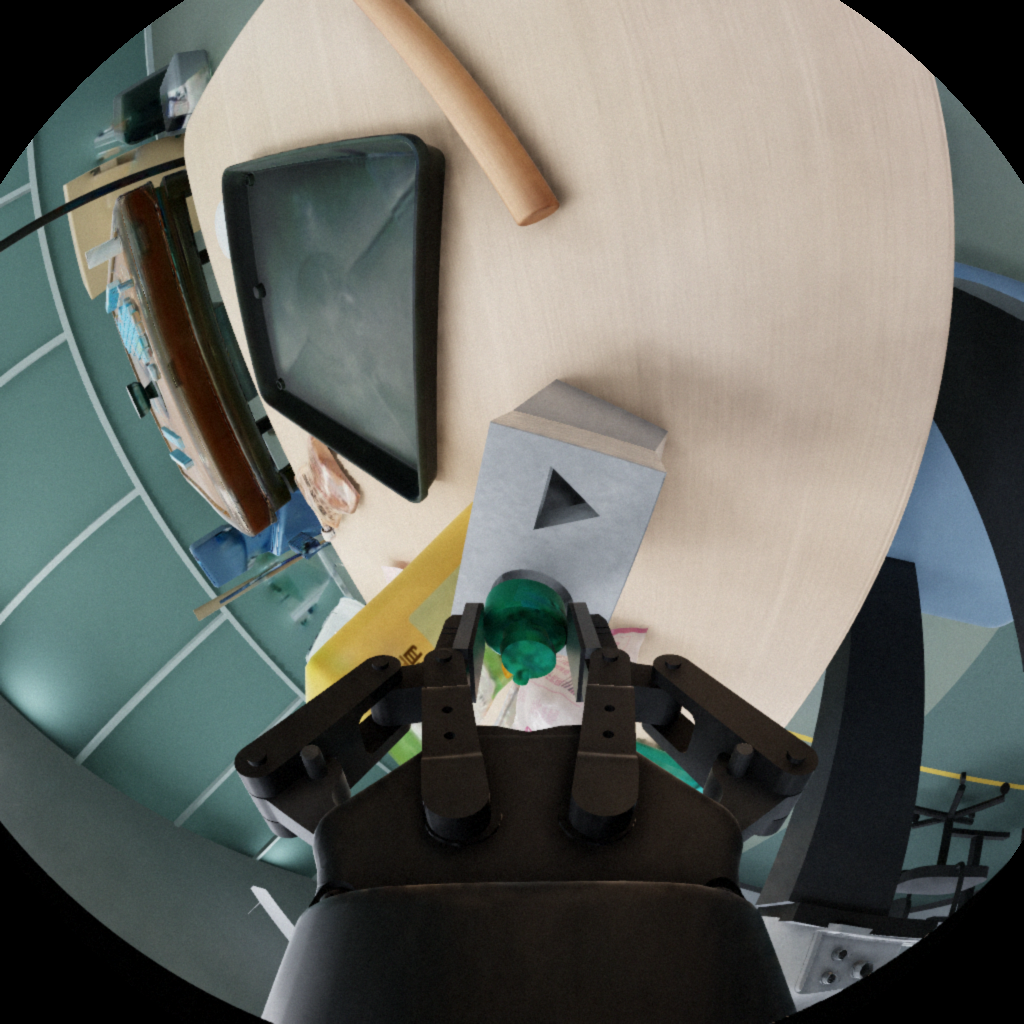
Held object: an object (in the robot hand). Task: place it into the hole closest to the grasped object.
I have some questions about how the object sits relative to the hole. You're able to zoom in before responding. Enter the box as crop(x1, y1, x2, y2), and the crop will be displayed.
crop(400, 500, 610, 710)
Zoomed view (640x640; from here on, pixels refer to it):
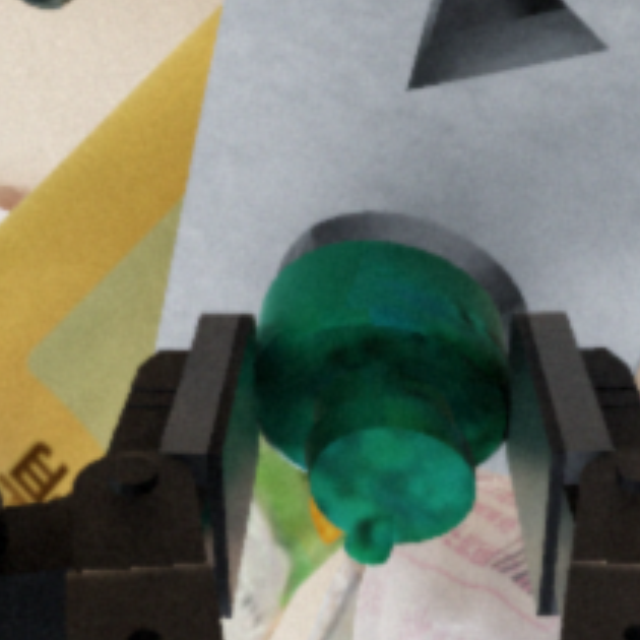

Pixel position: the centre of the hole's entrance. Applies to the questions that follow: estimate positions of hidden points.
(402, 312)

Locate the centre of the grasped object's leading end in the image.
(381, 332)

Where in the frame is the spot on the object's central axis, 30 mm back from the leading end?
(390, 457)

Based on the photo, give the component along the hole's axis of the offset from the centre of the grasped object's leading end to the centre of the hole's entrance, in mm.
13.9 mm

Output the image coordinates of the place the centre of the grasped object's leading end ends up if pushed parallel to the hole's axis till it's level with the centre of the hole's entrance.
(399, 283)

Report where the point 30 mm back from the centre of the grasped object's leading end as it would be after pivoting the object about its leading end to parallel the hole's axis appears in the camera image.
(335, 461)

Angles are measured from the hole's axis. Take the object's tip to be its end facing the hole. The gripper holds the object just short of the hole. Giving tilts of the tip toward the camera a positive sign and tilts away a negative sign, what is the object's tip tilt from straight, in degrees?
-5°

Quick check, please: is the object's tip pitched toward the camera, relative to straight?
No

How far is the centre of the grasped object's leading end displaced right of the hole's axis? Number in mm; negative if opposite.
-1.8

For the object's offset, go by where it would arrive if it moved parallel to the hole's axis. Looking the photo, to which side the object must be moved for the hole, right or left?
Right

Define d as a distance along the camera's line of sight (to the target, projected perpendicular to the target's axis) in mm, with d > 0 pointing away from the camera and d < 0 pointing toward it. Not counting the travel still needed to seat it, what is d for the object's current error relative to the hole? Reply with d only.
-4.8

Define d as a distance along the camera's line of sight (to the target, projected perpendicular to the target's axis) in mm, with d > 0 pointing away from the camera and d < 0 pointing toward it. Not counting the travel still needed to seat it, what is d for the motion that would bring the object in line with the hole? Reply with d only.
4.8

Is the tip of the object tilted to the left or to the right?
The tip is tilted to the left.

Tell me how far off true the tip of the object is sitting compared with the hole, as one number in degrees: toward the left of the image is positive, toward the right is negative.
12°
